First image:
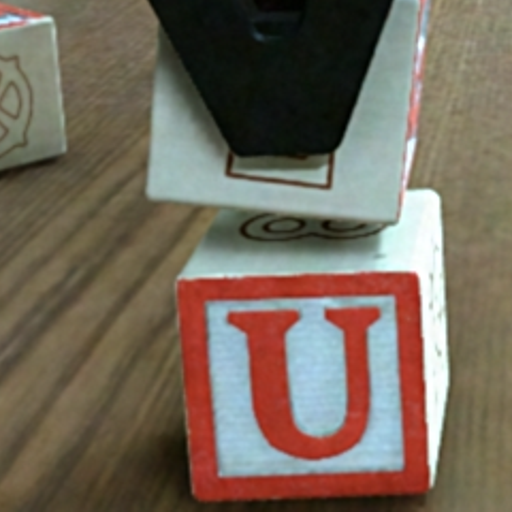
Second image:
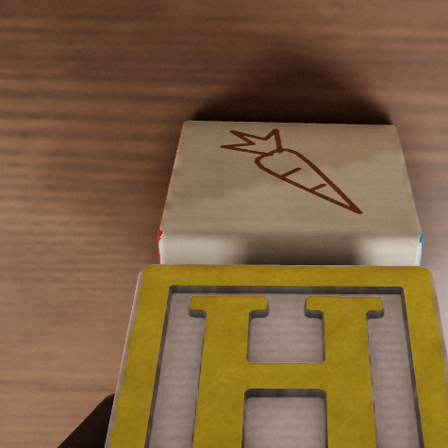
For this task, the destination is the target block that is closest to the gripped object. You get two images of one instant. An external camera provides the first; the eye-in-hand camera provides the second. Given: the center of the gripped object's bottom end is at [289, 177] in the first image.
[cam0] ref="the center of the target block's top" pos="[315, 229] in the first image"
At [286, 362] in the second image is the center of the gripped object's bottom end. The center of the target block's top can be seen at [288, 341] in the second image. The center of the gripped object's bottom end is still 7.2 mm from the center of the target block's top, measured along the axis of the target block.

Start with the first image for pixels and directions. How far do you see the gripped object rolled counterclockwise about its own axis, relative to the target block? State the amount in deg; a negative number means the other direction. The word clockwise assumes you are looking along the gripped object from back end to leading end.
1

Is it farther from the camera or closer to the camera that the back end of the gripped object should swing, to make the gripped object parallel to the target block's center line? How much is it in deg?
Farther, 2°

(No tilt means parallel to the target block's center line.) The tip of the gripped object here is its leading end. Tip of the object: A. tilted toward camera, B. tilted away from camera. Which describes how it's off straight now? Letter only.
B
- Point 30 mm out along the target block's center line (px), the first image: [301, 2]

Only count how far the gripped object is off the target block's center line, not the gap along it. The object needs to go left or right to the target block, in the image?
Right
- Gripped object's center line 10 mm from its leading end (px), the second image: [285, 438]

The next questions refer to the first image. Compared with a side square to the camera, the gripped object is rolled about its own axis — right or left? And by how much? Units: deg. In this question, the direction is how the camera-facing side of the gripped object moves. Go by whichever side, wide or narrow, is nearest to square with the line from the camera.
Left, 6°

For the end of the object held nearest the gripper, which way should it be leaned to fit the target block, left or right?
left

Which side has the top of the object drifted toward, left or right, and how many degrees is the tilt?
Right, 8°
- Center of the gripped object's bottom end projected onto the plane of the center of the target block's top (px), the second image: [286, 322]
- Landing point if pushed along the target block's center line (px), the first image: [292, 230]

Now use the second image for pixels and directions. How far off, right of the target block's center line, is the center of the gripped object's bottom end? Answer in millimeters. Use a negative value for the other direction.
0

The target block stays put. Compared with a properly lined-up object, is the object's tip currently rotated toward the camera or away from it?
The tip is rotated 9° toward the camera.

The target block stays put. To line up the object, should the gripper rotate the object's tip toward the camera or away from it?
Rotate the tip 9° away from the camera.
